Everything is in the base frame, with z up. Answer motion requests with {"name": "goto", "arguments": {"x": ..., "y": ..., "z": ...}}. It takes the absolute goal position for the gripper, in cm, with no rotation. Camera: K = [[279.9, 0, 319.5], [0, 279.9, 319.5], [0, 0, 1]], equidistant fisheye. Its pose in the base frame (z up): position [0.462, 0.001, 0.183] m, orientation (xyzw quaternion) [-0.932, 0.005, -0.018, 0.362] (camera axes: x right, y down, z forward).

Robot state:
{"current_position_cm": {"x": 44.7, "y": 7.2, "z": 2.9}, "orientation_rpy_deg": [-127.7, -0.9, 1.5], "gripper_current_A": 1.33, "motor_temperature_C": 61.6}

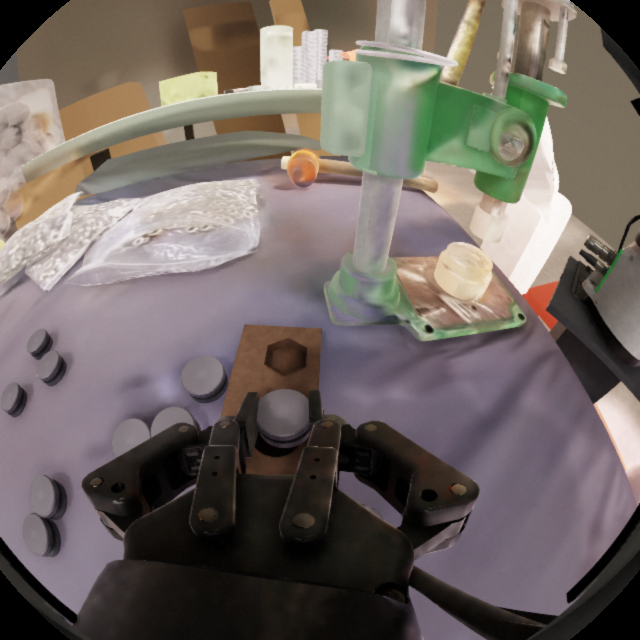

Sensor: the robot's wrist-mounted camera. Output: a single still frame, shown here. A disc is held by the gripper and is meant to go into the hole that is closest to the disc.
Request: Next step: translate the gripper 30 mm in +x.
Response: {"name": "goto", "arguments": {"x": 47.7, "y": 7.2, "z": 2.9}}
